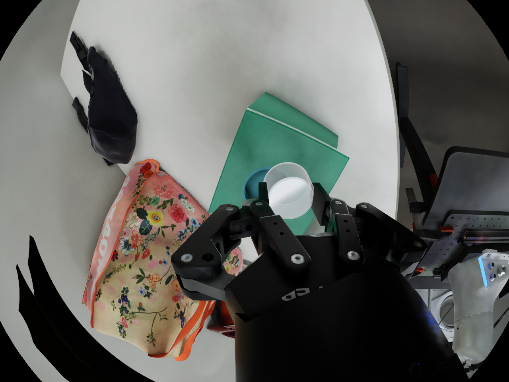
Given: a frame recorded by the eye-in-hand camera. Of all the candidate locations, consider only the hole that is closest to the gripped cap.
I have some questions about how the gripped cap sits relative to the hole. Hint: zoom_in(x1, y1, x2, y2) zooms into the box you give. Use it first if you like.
zoom_in(230, 120, 350, 240)
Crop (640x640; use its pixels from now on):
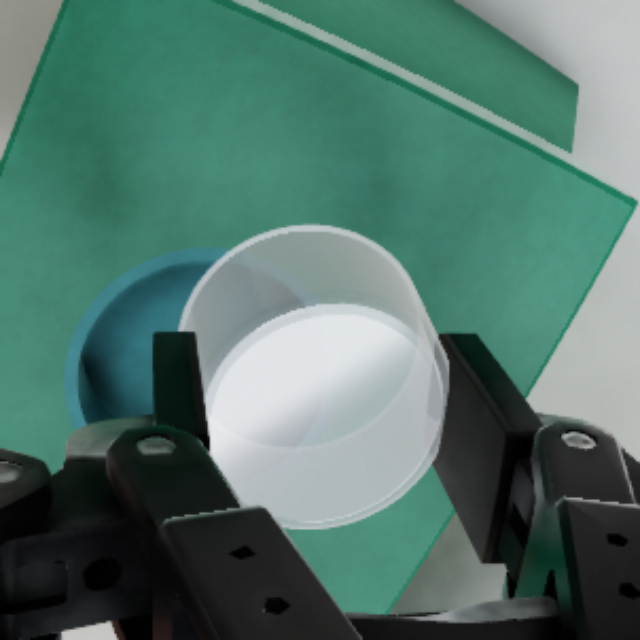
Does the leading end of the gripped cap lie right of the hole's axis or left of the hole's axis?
Right
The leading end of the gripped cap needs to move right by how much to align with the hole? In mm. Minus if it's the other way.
-19.1
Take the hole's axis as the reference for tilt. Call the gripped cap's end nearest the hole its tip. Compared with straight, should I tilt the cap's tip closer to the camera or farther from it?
Farther from the camera.
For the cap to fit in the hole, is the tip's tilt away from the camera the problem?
No
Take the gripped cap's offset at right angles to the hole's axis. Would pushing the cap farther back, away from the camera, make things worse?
No
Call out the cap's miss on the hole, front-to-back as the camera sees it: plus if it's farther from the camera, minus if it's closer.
-4.9 mm
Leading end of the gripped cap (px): [301, 343]
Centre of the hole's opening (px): [203, 381]
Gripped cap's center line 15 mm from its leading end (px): [314, 385]
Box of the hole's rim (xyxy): [78, 261, 328, 489]
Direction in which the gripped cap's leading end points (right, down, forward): [0.00, -0.49, 0.87]
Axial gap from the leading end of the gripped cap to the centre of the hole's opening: 3.7 mm
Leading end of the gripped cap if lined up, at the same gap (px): [204, 390]
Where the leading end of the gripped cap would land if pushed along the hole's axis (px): [298, 335]
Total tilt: 3°
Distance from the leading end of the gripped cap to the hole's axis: 19.7 mm
